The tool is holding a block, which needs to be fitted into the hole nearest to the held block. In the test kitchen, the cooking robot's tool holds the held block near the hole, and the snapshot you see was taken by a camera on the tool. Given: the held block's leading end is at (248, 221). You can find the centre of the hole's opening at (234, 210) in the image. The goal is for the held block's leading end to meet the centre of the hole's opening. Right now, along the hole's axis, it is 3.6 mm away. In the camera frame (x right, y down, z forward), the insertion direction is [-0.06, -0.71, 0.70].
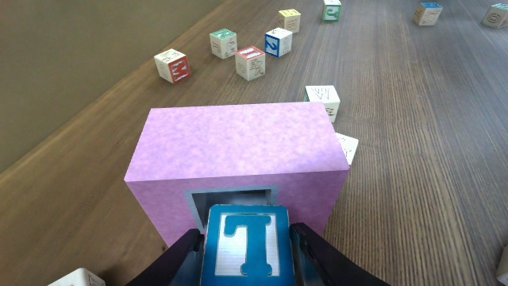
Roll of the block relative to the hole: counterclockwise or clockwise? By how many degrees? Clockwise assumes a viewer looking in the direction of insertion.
Clockwise, 2.4 degrees
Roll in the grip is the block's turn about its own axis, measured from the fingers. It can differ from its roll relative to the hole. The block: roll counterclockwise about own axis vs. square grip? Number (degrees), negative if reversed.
-2.3
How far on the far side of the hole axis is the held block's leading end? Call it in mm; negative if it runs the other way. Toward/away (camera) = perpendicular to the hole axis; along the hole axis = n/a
3.4
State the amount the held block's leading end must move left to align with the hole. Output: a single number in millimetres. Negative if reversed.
6.1
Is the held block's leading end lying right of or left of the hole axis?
Right
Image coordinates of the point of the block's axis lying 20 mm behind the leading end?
(247, 271)
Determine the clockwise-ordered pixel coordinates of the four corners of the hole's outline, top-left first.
(191, 193), (271, 189), (268, 224), (203, 228)
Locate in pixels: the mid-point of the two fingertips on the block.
(247, 238)
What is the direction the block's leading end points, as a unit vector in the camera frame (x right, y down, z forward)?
[0.00, -0.72, 0.69]
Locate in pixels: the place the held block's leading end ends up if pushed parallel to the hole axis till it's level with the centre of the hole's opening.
(248, 214)
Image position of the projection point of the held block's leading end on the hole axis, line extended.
(234, 218)
